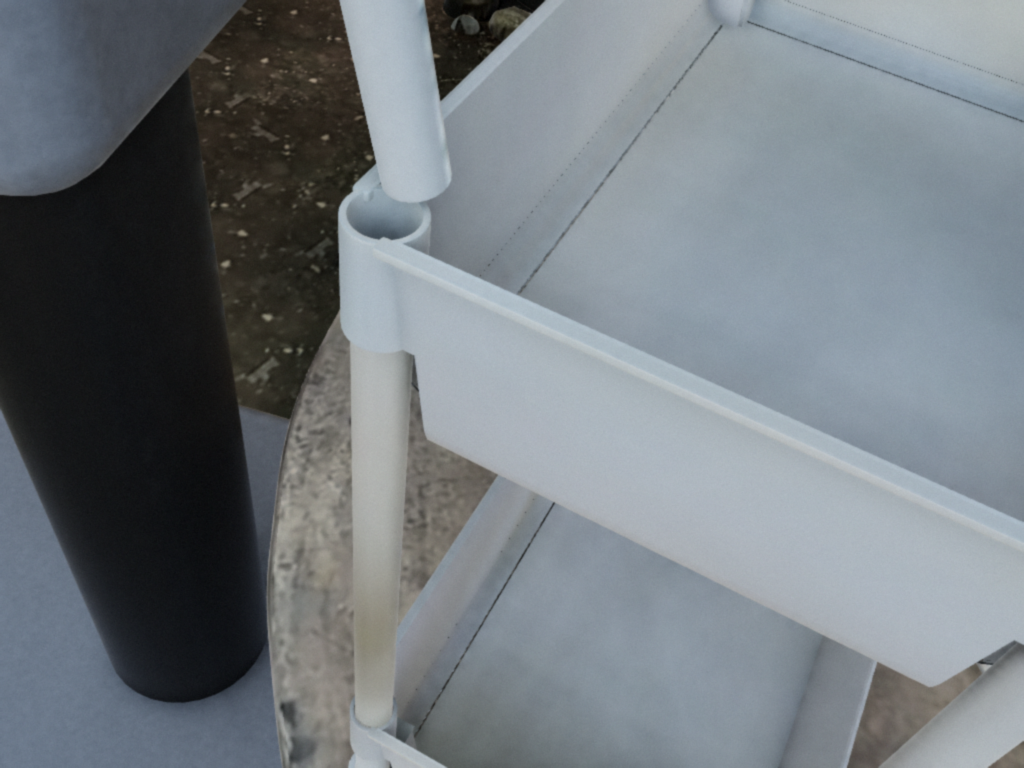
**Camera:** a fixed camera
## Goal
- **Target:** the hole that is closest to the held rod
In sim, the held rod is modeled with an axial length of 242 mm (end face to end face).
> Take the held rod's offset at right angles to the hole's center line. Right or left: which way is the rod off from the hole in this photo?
It's off to the right.
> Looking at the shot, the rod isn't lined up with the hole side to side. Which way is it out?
Right
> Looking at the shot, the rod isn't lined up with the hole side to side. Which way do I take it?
Left
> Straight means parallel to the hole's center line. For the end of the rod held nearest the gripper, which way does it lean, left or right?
left
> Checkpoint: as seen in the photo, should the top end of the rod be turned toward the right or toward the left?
right
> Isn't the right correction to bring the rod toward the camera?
Yes
